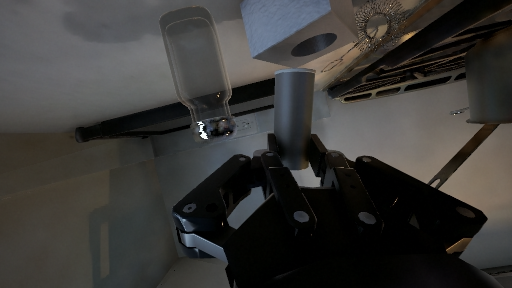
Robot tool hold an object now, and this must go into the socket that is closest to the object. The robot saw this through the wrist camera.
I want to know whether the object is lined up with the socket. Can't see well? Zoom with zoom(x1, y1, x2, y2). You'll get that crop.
zoom(240, 0, 420, 180)
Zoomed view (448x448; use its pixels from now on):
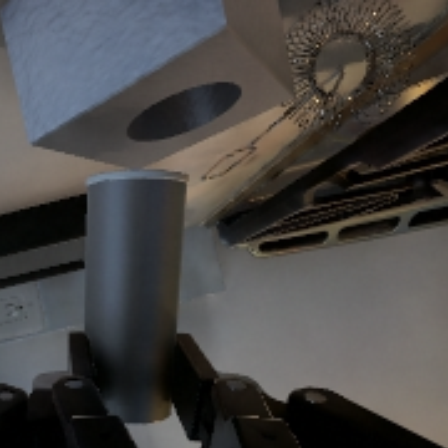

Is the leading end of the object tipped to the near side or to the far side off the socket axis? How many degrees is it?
5° to the near side

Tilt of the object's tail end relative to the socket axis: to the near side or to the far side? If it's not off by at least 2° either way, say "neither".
Far side

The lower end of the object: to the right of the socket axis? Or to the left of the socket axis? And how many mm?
17.6 mm left

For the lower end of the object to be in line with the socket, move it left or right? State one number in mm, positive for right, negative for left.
+17.6

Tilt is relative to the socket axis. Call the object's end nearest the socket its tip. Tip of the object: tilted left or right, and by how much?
Right by 15°

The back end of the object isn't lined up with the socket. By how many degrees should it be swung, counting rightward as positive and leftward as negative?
+15°
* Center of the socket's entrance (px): [181, 115]
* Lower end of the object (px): [136, 178]
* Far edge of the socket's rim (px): [182, 133]
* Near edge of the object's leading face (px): [130, 169]
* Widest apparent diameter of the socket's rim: 123 px
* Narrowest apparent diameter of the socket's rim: 40 px
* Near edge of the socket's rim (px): [180, 91]
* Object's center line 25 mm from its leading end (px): [132, 256]

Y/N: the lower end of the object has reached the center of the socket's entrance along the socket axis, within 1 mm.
No
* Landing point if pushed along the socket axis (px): [126, 131]
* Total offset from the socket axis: 17.9 mm
